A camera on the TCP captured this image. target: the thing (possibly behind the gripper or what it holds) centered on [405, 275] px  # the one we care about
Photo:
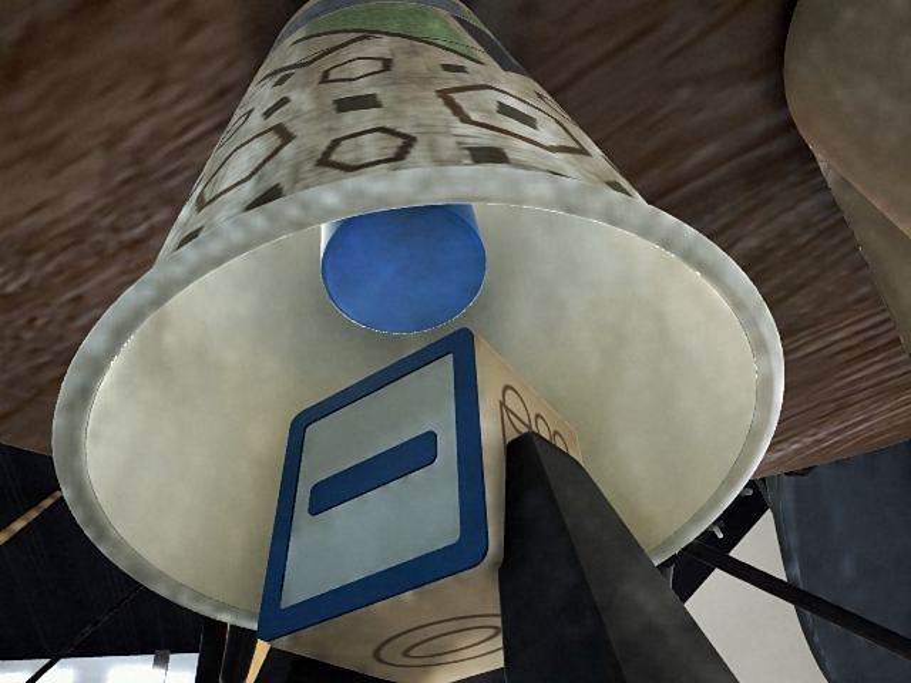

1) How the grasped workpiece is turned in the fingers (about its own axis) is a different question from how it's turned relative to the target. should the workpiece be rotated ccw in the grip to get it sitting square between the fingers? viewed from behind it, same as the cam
yes

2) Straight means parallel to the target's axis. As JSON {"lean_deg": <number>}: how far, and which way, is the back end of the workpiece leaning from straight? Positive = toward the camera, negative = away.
{"lean_deg": -5}

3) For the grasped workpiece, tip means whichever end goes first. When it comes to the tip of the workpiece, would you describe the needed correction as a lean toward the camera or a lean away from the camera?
Away

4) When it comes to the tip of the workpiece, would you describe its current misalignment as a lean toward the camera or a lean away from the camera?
Toward

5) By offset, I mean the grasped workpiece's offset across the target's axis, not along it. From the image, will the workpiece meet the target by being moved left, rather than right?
Yes

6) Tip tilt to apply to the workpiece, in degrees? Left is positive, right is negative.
+2°
